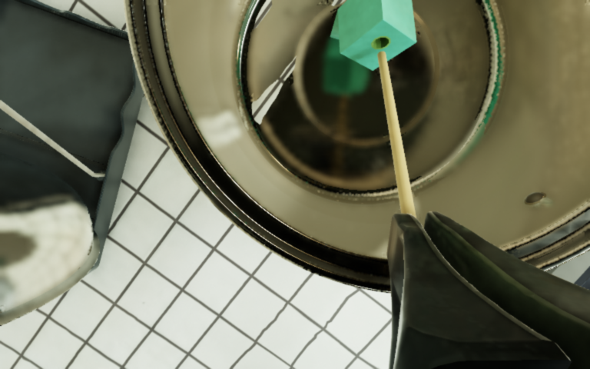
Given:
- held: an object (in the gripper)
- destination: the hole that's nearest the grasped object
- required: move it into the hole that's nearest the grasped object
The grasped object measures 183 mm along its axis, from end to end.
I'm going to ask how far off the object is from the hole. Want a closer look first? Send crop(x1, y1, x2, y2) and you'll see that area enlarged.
crop(350, 20, 450, 120)
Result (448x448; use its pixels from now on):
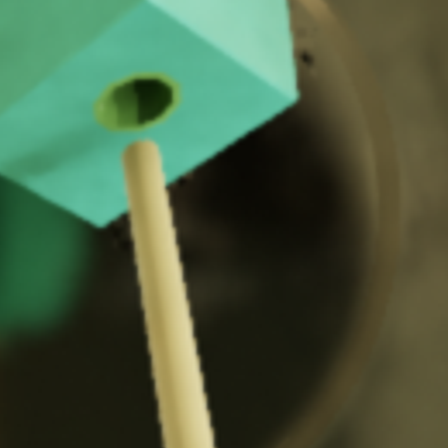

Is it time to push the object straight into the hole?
No. Tilt the object's back end 3 deg to the left and 10 deg further from the camera, pivoting on its leading end. Then push it straight in.

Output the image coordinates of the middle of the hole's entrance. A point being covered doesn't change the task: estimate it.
[137, 103]

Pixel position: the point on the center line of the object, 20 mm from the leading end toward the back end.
[161, 283]

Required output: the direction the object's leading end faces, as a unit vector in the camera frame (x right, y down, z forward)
[0.00, -0.90, 0.43]

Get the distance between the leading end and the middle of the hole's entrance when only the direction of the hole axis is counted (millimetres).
7.3

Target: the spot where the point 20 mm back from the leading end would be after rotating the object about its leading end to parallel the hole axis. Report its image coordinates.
[152, 304]

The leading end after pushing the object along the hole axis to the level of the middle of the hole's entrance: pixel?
[135, 102]

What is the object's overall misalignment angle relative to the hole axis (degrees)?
10
